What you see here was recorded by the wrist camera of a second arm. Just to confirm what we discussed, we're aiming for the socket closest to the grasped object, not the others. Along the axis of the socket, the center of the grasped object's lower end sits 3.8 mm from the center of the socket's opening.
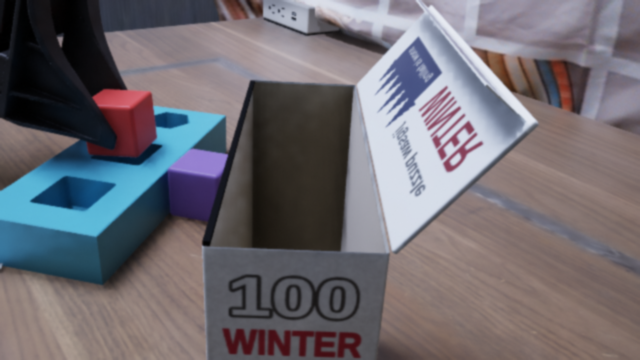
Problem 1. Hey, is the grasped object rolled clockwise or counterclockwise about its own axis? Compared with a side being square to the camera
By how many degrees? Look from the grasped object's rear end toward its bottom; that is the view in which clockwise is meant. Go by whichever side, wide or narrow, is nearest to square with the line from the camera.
26.8 degrees clockwise

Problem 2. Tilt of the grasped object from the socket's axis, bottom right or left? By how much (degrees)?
2.5 degrees right

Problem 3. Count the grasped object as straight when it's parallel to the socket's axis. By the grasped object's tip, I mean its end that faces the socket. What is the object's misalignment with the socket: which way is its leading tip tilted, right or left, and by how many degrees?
Right, 2.5 degrees

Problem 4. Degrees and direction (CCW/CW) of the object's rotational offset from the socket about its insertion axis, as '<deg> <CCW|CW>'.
5.1 CCW

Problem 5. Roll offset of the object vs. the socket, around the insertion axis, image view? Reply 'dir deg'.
ccw 5.1
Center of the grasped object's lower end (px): (124, 147)
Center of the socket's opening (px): (127, 151)
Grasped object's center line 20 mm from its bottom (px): (120, 123)
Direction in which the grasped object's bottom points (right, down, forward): [0.00, 0.90, 0.43]
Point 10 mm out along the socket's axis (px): (126, 140)
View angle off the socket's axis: 66.3 degrees
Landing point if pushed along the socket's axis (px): (124, 151)
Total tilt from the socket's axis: 3.1 degrees
